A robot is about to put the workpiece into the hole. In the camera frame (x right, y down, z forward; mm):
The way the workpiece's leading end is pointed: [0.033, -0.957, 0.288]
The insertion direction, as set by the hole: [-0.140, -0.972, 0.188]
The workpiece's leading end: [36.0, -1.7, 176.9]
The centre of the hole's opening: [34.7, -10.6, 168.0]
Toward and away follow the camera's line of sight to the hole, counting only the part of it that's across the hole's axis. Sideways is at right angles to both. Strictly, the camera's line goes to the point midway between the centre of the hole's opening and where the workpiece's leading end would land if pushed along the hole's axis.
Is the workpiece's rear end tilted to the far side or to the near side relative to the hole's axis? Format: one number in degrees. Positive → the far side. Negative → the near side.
-8

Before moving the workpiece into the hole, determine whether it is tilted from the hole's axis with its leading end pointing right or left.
right

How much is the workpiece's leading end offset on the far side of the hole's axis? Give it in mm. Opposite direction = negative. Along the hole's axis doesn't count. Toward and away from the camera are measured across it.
10.2
